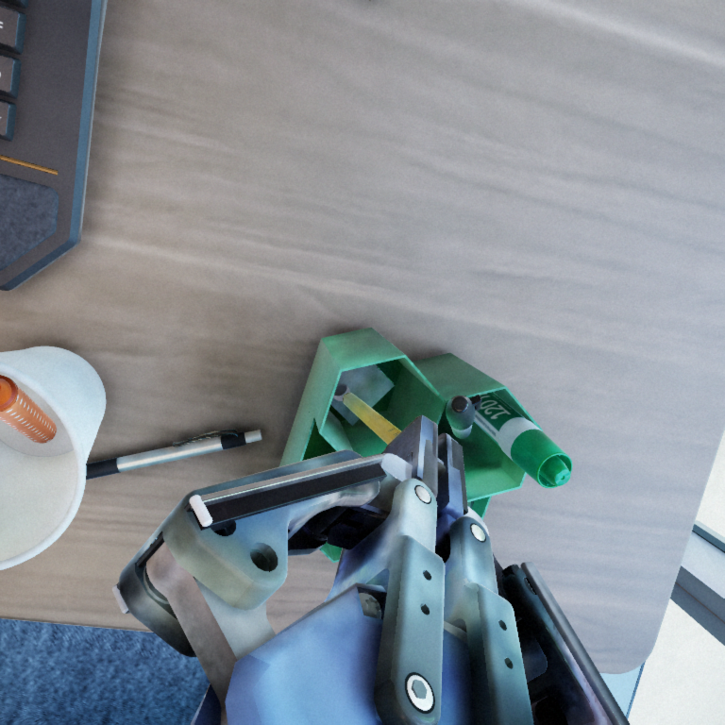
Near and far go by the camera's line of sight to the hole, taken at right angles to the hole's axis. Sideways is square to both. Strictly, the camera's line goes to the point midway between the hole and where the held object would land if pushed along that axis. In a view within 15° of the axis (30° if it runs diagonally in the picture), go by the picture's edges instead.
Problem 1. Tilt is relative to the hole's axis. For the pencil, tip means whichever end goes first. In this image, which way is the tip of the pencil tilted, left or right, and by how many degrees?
Left, 5 degrees
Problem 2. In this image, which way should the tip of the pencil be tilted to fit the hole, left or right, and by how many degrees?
Right, 5 degrees
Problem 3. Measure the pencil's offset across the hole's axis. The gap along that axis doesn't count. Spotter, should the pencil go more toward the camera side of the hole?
Yes
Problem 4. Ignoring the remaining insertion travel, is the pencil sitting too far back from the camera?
Yes.
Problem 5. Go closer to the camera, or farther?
Closer.
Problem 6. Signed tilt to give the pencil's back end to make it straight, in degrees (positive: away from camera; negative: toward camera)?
+3°
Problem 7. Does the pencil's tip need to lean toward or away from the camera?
It needs to lean toward the camera.
